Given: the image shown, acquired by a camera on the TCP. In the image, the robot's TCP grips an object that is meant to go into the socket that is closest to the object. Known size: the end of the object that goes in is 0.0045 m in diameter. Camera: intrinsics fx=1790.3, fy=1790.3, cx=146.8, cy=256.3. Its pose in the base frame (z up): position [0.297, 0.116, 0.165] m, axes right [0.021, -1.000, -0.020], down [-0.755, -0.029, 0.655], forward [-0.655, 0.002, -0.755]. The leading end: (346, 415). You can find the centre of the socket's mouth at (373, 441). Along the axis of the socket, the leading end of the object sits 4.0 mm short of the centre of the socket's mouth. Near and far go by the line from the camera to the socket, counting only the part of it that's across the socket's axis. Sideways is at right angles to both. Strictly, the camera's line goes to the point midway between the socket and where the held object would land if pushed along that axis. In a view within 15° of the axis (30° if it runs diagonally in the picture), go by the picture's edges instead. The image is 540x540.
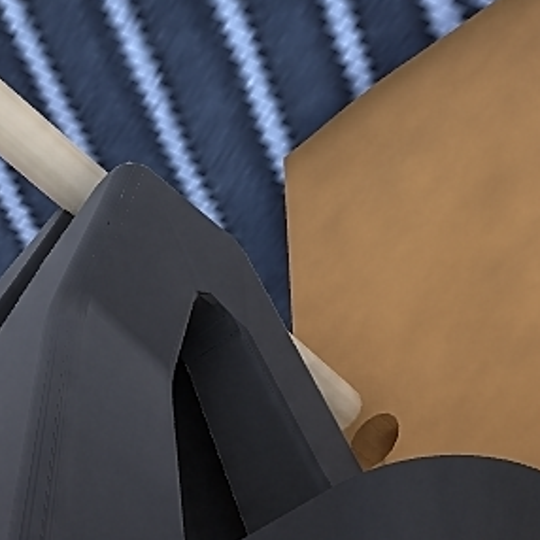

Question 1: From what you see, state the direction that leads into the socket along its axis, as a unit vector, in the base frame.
[-0.71, -0.70, 0.00]

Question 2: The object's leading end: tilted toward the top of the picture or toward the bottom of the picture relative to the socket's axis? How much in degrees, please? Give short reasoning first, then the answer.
Leading end at (346, 415)
30 mm back along its center line: (116, 217)
If it were straight, that would be at (116, 228)
The difference has a component of 9.1 px toward the top of the picture
At about 12.0 px/mm, that's 9.1 / 12.0 = 0.8 mm
Its back end leans asin(0.8 / 30) = 2° that way, so its leading end points toward the bottom of the picture
So: 2° down

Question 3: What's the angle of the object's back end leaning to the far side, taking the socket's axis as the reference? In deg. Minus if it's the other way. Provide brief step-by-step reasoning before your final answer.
Leading end at (346, 415)
30 mm back along its center line: (116, 217)
If it were straight, that would be at (116, 228)
The difference has a component of 8.1 px to the far side
At about 5.3 px/mm, that's 8.1 / 5.3 = 1.5 mm
Its back end leans asin(1.5 / 30) = 3° that way, so its leading end points to the near side
So: 3

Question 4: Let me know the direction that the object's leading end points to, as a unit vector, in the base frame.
[-0.70, -0.71, 0.06]

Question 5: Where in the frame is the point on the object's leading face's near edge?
(357, 423)

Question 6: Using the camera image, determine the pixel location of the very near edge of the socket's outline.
(389, 453)

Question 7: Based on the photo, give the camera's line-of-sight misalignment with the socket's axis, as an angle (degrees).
53

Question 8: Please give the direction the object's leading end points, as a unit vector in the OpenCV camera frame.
[0.69, 0.59, 0.42]

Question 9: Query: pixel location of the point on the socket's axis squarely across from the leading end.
(345, 418)

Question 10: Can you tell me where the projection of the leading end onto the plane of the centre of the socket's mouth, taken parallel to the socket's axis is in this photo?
(375, 437)

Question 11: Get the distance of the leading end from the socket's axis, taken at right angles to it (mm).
0.3
